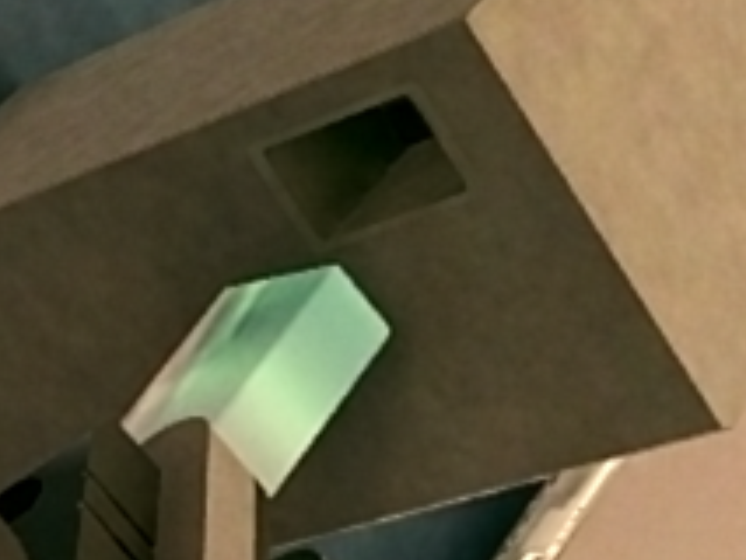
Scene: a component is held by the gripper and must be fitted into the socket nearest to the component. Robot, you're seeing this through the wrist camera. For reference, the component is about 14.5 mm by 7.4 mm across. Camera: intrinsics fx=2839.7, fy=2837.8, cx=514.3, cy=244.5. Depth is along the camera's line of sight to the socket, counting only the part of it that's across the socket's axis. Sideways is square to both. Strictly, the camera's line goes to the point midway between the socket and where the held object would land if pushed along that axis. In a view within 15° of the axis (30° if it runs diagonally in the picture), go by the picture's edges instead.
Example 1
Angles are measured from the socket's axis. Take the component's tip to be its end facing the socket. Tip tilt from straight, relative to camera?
12° toward the camera.
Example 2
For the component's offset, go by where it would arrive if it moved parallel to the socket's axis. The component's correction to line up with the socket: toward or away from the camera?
Toward
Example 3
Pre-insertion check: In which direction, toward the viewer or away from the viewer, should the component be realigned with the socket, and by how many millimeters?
Toward the viewer, 10 mm
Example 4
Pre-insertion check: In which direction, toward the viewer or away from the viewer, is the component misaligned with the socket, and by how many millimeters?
Away from the viewer, 10 mm
